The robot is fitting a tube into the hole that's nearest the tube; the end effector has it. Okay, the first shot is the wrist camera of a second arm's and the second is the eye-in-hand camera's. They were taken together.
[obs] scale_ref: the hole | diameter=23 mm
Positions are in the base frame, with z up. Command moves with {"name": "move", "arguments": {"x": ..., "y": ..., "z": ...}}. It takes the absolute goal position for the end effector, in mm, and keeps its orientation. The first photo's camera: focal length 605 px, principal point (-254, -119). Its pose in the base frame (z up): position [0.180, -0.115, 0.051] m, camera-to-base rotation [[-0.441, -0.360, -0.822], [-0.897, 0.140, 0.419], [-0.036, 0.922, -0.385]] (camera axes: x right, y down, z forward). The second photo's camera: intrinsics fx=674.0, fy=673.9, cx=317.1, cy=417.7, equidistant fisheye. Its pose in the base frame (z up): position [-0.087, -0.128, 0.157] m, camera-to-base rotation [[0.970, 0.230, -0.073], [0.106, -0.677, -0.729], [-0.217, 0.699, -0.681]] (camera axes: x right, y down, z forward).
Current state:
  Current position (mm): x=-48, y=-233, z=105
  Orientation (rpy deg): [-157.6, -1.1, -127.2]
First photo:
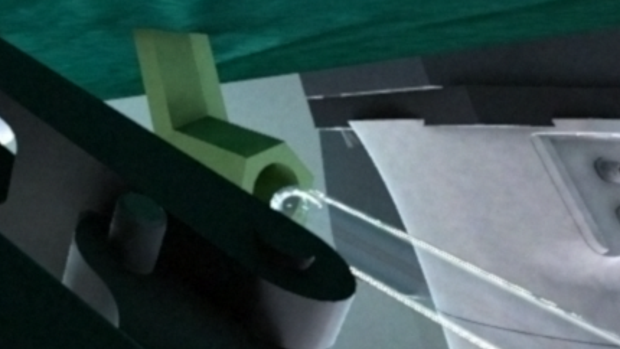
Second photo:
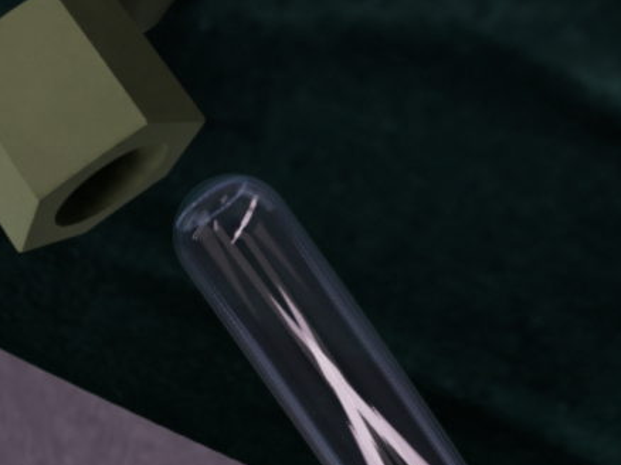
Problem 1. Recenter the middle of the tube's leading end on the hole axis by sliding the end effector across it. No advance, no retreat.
{"name": "move", "arguments": {"x": -57, "y": -243, "z": 107}}
